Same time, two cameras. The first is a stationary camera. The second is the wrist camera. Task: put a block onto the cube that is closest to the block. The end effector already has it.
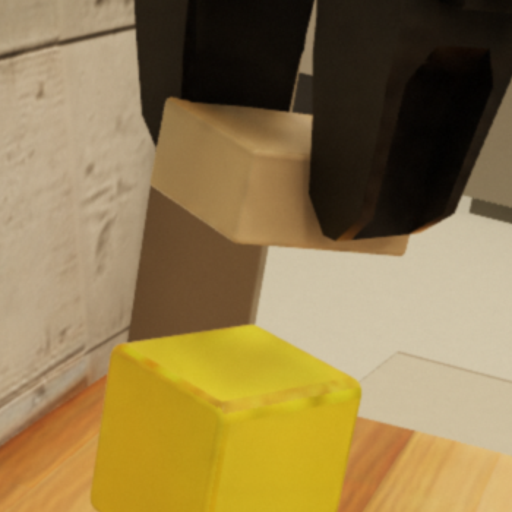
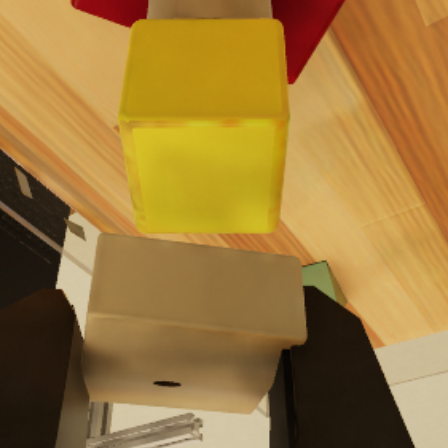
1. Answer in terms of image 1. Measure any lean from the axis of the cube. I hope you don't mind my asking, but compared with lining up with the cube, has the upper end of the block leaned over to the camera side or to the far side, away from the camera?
Far side
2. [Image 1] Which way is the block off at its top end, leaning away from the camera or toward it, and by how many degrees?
Away from the camera, 3°
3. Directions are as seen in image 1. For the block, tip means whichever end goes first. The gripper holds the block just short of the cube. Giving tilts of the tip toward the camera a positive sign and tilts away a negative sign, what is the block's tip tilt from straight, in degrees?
+3°
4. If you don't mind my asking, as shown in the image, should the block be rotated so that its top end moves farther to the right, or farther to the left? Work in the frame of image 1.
Its top end should move 2° farther to the left.
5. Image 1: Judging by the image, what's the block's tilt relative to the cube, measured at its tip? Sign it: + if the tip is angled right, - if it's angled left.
-2°
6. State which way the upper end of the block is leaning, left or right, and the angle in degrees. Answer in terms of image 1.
Right, 2 degrees
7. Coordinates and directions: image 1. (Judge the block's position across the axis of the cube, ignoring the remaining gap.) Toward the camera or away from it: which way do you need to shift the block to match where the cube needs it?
Away
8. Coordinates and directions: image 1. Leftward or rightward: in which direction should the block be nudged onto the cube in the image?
Leftward
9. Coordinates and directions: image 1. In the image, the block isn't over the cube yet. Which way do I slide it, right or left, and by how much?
Left, 1.6 mm
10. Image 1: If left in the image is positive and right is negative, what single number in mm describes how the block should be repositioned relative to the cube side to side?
+1.6 mm
